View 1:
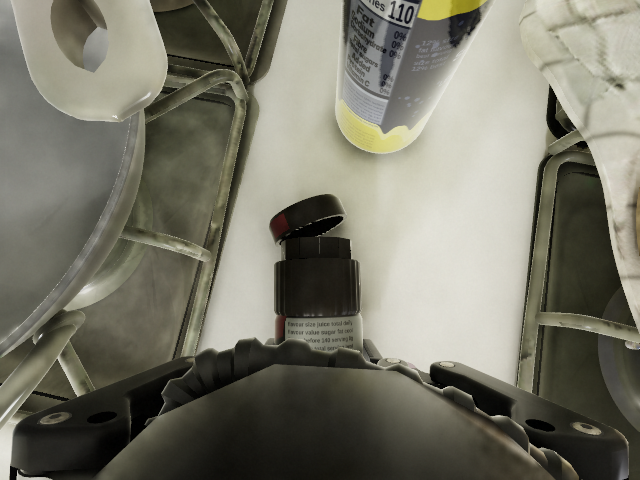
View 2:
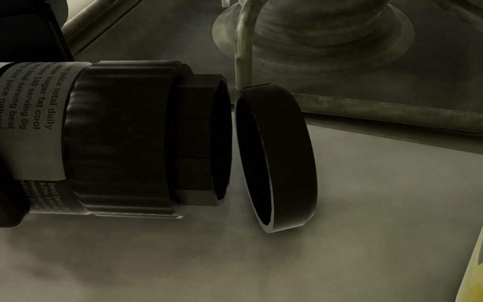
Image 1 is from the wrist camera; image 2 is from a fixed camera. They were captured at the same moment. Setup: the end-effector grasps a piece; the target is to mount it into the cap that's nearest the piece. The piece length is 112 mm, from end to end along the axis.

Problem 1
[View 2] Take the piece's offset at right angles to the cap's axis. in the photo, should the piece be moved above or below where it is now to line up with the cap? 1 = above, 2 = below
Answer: 2
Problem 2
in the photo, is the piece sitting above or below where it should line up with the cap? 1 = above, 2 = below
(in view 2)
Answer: 1
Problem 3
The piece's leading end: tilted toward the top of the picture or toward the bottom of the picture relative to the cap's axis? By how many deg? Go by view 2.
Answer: Down, 12°
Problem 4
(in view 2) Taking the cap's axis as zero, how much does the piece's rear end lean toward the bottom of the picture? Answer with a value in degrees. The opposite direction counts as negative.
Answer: -12
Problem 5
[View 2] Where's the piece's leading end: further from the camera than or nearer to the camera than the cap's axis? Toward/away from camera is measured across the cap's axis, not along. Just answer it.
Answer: Nearer
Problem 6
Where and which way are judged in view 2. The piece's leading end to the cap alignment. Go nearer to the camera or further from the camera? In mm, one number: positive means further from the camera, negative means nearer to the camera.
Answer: 5.9
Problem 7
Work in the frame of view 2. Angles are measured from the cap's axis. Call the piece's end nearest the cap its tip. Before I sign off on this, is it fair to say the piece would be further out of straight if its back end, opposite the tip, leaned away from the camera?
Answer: Yes
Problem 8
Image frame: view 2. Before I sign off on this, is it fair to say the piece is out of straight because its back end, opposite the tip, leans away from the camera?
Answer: Yes
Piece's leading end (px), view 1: (316, 242)
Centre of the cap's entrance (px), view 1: (311, 231)
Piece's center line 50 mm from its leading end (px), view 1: (318, 344)
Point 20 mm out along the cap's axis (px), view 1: (326, 265)
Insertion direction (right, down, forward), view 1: [-0.38, -0.91, 0.17]
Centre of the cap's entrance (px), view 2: (252, 161)
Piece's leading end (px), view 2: (222, 140)
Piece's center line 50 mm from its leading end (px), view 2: (49, 137)
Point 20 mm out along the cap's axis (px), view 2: (183, 176)
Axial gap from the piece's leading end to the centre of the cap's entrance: 7.9 mm
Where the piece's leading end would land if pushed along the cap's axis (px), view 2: (250, 135)
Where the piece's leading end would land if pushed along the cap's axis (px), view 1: (310, 227)
